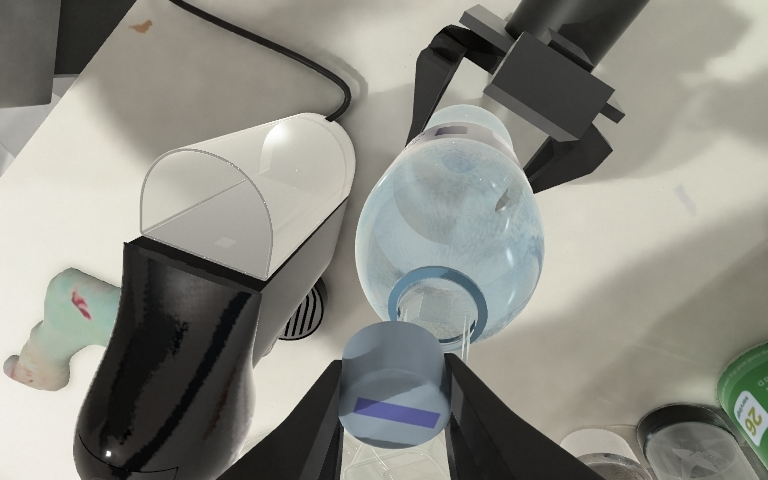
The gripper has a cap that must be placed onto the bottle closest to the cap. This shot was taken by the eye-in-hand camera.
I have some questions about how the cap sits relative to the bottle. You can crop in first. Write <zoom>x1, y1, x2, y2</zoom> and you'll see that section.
<zoom>270, 230, 510, 470</zoom>
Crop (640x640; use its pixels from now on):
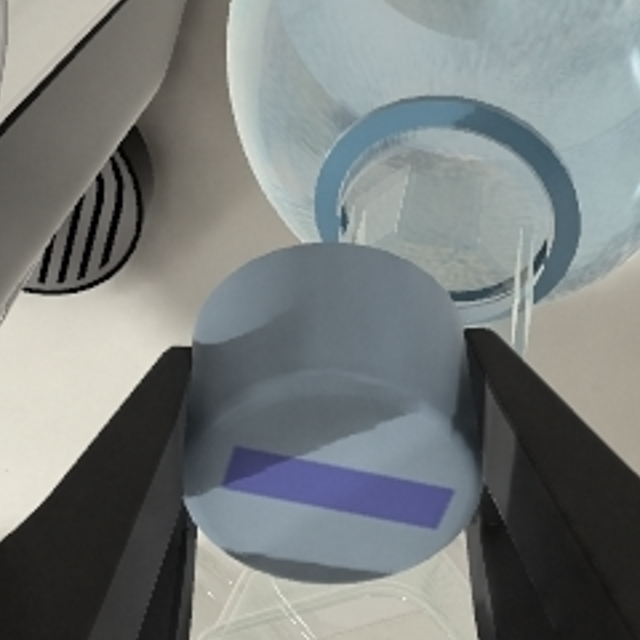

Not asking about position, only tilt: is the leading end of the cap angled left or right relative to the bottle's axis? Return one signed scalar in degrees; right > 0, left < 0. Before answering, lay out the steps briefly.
Leading end at [329, 350]
10 mm back along its center line: [330, 427]
If it were straight, that would be at [309, 421]
The difference has a component of 21.5 px right
At about 10.48 px/mm, that's 21.5 / 10.48 = 2.1 mm
Its back end leans asin(2.1 / 10) = 12° that way, so its leading end points left
Answer: -12

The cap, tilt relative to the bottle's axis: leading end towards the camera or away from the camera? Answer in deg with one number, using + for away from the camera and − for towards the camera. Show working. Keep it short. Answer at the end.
Leading end at [329, 350]
10 mm back along its center line: [330, 427]
If it were straight, that would be at [309, 421]
The difference has a component of 2.2 px away from the camera
At about 7.78 px/mm, that's 2.2 / 7.78 = 0.3 mm
Its back end leans asin(0.3 / 10) = 2° that way, so its leading end points towards the camera
Answer: -2

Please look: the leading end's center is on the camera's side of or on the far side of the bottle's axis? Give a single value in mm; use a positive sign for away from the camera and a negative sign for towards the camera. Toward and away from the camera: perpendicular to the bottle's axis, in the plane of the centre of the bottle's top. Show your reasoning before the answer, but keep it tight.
Leading end at [329, 350], bottle at [429, 316]
Gap along the axis ≈ 7.0 mm
Pushed straight on, it lands at [340, 308]
Its miss has a component of 13.5 px away from the camera
Scale that way ≈ 7.28 px/mm
Offset = 13.5 / 7.28 = 1.9 mm
Answer: 1.9

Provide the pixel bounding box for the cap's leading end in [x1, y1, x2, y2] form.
[192, 242, 465, 447]

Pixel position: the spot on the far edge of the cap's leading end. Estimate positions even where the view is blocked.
[310, 446]

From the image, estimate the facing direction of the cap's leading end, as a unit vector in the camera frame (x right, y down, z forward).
[0.01, -0.46, 0.89]

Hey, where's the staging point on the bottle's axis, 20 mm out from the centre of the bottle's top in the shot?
[407, 456]
